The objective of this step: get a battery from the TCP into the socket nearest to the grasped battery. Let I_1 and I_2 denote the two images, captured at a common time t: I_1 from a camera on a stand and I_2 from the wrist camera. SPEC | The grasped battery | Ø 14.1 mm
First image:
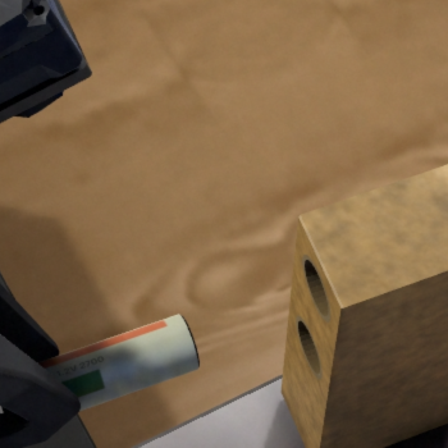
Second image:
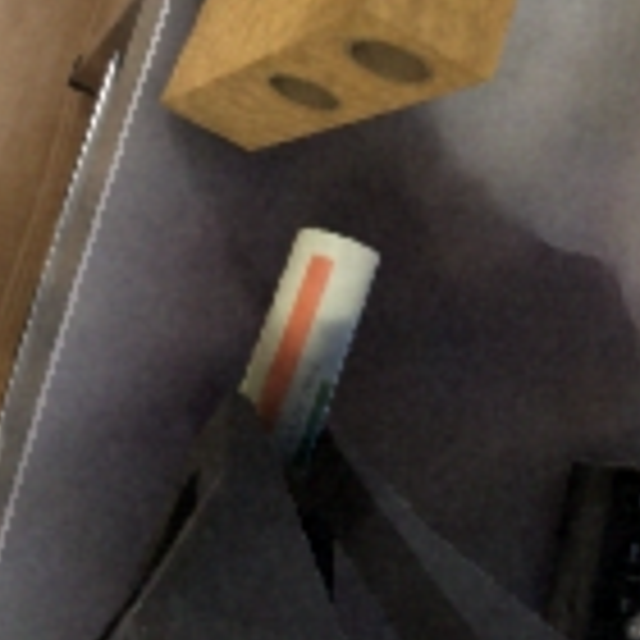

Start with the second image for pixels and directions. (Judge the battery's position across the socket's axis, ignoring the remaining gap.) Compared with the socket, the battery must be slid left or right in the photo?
Left
